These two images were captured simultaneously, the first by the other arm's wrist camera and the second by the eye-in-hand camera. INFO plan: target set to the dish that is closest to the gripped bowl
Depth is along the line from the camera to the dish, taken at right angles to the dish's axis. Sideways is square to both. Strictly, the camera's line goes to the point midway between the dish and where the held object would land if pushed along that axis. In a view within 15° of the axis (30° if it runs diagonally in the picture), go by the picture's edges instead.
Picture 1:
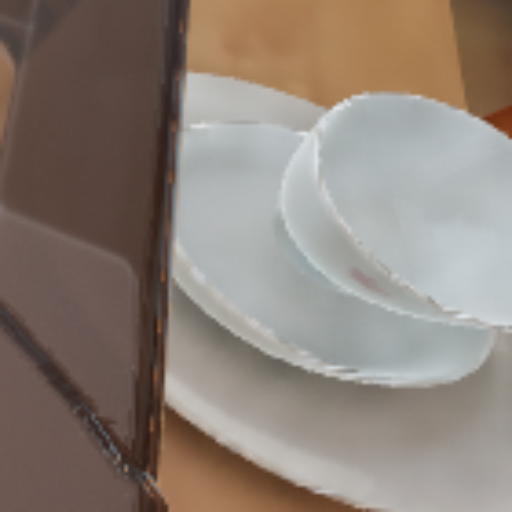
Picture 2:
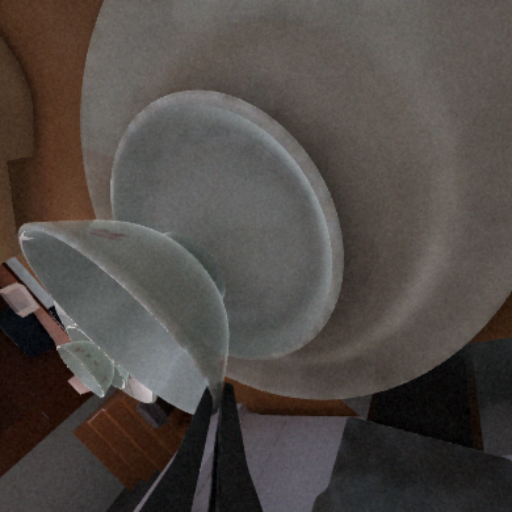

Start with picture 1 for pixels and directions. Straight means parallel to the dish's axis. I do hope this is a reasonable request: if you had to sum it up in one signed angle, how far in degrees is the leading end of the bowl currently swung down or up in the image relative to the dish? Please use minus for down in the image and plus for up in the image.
+7.0°

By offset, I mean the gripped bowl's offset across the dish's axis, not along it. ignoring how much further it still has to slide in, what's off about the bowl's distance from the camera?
it's too close

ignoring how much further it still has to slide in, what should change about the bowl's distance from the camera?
make it farther

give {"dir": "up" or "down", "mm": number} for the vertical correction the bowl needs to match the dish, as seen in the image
{"dir": "up", "mm": 3.4}

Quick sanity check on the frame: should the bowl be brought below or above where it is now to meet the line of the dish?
Above
